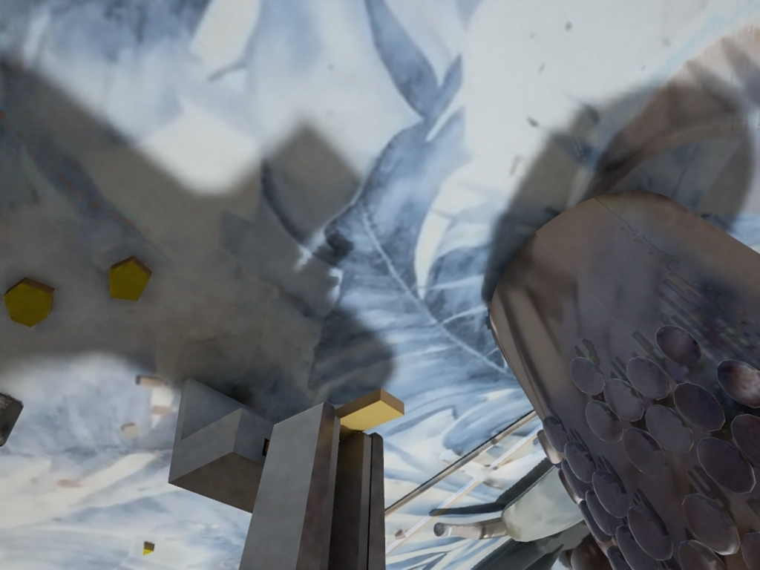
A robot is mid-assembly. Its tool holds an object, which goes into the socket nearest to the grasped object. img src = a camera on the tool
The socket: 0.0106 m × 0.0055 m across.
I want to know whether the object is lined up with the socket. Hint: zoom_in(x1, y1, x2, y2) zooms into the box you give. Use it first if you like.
zoom_in(230, 390, 330, 490)
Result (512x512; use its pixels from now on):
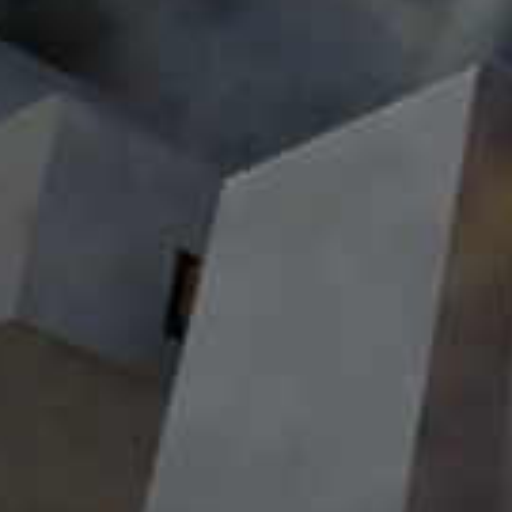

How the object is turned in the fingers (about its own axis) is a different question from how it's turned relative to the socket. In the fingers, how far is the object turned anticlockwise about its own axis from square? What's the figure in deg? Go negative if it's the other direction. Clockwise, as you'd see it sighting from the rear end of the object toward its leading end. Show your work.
Across its leading end, its midline runs from (225, 351) to (236, 293)
Square in the fingers, that would run from (225, 351) to (236, 293)
So it's rolled about 0°
Answer: 0

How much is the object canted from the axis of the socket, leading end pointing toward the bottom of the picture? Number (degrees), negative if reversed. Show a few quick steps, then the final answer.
Leading end at (230, 322)
10 mm back along its center line: (345, 272)
If it were straight, that would be at (345, 269)
The difference has a component of 2.6 px toward the bottom of the picture
At about 17.92 px/mm, that's 2.6 / 17.92 = 0.1 mm
Its rear end leans asin(0.1 / 10) = 1° that way, so its leading end points toward the top of the picture
Answer: -1

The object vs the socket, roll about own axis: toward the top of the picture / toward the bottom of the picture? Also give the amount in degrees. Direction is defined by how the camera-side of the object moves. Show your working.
Across its leading end, its midline runs from (225, 351) to (236, 293)
Matched to the socket, that would run from (226, 351) to (235, 293)
So it's rolled about 0°
Answer: 0 deg

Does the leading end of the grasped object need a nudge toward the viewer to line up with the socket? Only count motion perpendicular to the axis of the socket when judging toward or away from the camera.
no

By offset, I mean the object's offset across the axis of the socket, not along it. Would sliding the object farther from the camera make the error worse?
No

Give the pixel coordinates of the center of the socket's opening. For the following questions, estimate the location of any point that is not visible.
(238, 321)

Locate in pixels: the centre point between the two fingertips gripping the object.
(507, 223)

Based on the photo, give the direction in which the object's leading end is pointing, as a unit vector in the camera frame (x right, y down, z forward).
[-0.76, 0.44, 0.48]

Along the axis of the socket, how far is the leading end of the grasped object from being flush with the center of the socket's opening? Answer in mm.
2.7 mm

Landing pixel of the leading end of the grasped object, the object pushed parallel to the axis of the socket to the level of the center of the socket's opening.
(201, 335)
